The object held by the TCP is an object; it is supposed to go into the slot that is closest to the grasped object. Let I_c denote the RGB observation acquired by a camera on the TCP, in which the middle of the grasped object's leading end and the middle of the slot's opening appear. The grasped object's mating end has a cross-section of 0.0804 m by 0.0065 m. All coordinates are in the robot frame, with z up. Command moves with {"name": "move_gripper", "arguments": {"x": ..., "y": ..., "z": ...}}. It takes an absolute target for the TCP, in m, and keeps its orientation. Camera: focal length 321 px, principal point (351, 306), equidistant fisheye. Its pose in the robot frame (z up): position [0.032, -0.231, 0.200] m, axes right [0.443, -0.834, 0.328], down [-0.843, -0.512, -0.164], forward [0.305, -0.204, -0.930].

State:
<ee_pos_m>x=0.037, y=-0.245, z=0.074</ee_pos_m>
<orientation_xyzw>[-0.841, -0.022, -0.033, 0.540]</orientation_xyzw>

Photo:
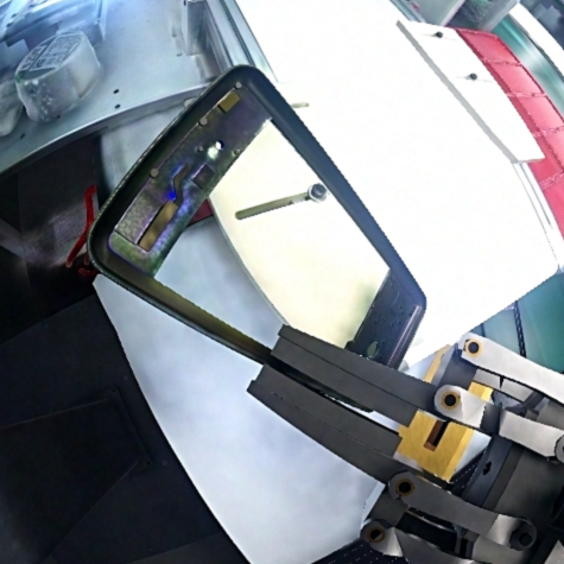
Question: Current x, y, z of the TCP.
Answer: x=0.037, y=-0.245, z=0.074

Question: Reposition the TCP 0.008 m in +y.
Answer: {"name": "move_gripper", "arguments": {"x": 0.037, "y": -0.237, "z": 0.074}}
